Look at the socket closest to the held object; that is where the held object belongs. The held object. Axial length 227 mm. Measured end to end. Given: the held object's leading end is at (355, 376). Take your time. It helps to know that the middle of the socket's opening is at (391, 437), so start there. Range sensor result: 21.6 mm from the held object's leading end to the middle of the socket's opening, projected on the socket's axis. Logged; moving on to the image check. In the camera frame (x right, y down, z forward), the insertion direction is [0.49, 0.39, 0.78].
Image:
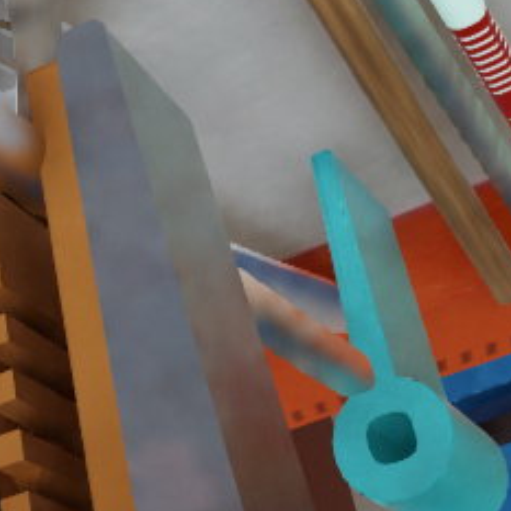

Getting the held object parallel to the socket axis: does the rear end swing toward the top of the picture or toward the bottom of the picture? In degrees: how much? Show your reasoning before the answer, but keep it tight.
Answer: Leading end at (355, 376)
50 mm back along its center line: (229, 294)
If it were straight, that would be at (181, 249)
The difference has a component of 52.3 px toward the bottom of the picture
At about 9.26 px/mm, that's 52.3 / 9.26 = 5.6 mm
Its rear end leans asin(5.6 / 50) = 6° that way, so its leading end points toward the top of the picture
=> 6° up

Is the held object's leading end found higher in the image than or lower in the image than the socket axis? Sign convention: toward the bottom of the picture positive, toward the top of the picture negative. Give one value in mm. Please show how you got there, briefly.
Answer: Leading end at (355, 376), socket at (391, 437)
Gap along the axis ≈ 21.6 mm
Pushed straight in, it lands at (408, 415)
Its miss has a component of 20.3 px toward the top of the picture
Scale that way ≈ 6.84 px/mm
Offset = 20.3 / 6.84 = 3.0 mm
=> -3.0

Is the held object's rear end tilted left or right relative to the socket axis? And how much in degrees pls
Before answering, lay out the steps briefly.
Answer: Leading end at (355, 376)
50 mm back along its center line: (229, 294)
If it were straight, that would be at (181, 249)
The difference has a component of 44.8 px right
At about 9.07 px/mm, that's 44.8 / 9.07 = 4.9 mm
Its rear end leans asin(4.9 / 50) = 6° that way, so its leading end points left
=> 6° right

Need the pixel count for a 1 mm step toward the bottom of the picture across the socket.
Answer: 6.9

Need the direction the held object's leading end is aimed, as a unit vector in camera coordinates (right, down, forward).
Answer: [0.39, 0.31, 0.87]

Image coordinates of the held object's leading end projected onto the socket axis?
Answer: (336, 401)
